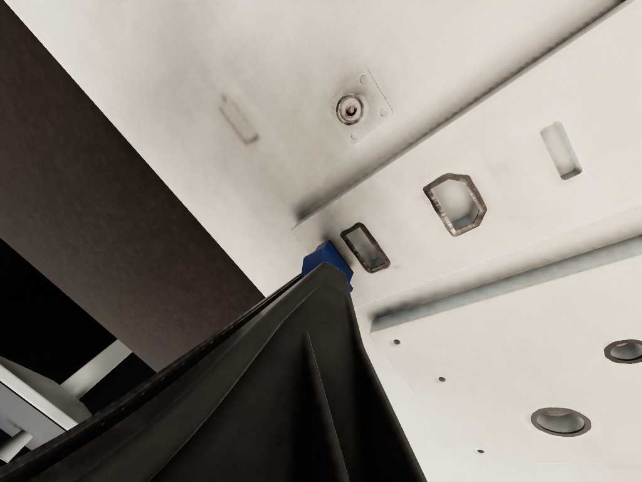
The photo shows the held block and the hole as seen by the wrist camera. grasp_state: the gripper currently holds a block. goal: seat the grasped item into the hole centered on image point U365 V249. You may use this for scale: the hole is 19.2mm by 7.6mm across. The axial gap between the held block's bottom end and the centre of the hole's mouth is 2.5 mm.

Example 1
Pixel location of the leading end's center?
(336, 259)
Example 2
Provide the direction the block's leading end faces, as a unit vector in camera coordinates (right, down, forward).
[0.32, -0.45, 0.83]
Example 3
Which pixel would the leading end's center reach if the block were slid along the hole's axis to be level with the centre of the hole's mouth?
(337, 256)
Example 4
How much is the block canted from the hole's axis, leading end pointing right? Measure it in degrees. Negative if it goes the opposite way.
1
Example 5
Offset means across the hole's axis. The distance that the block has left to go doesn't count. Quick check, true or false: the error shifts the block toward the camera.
False
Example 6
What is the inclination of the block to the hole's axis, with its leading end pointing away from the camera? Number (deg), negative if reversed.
0
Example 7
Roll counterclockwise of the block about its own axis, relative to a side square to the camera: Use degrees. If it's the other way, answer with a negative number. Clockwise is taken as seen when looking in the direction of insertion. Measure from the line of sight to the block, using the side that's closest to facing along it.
-31
